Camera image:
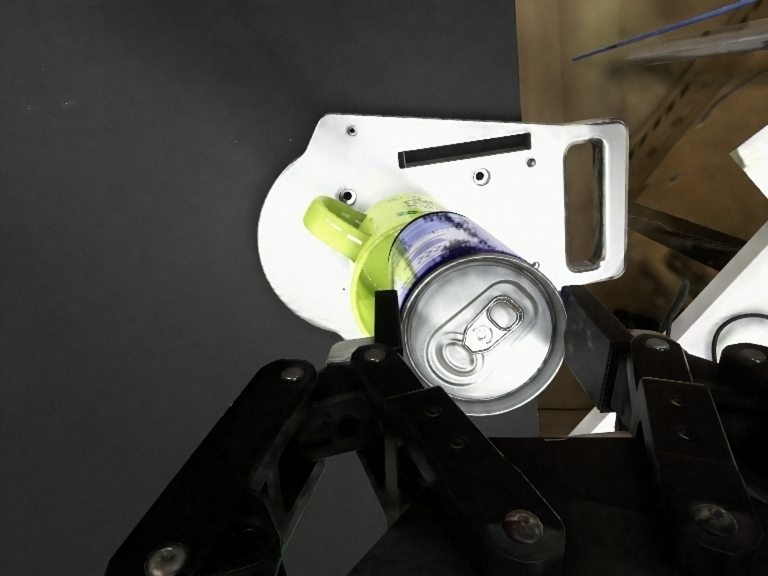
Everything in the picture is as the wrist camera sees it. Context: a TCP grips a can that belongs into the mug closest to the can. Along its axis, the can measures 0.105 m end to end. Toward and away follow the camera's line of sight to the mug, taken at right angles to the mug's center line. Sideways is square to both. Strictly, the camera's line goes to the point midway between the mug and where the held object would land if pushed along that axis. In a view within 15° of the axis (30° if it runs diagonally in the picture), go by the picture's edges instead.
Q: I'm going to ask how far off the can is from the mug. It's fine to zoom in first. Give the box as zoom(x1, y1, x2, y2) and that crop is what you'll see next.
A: zoom(270, 30, 650, 410)
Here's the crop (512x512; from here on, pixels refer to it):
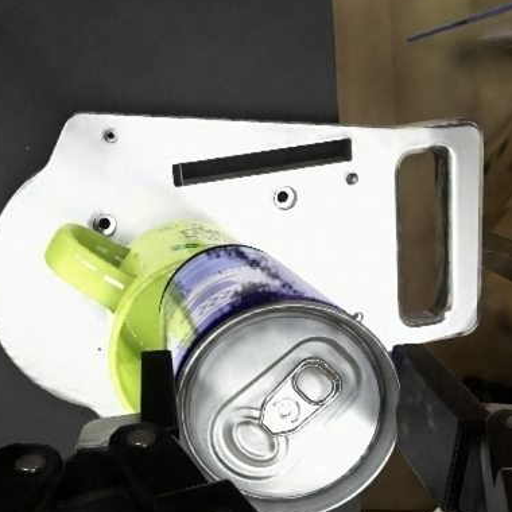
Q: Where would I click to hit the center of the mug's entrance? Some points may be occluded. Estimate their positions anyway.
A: [212, 357]
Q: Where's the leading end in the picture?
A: [229, 315]
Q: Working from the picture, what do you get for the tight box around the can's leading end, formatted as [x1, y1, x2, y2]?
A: [158, 243, 300, 382]
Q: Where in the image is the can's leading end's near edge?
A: [197, 252]
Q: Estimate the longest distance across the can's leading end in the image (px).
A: 143
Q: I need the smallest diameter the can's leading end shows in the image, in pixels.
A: 137
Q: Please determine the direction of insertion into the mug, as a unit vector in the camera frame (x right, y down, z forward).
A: [-0.08, -0.33, 0.94]
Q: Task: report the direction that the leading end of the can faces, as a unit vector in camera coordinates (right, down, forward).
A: [-0.02, -0.26, 0.97]
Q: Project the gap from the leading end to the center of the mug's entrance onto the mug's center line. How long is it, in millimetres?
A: 27.5 mm
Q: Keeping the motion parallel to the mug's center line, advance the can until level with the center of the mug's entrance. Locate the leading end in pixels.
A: [217, 295]
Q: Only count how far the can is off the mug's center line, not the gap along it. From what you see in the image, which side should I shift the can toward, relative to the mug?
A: The left
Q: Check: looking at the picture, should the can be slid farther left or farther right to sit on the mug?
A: Farther left
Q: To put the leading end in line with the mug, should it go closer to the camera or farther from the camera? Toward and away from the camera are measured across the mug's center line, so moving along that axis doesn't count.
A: Farther
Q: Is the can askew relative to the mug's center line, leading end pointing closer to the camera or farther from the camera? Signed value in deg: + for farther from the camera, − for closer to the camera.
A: 5
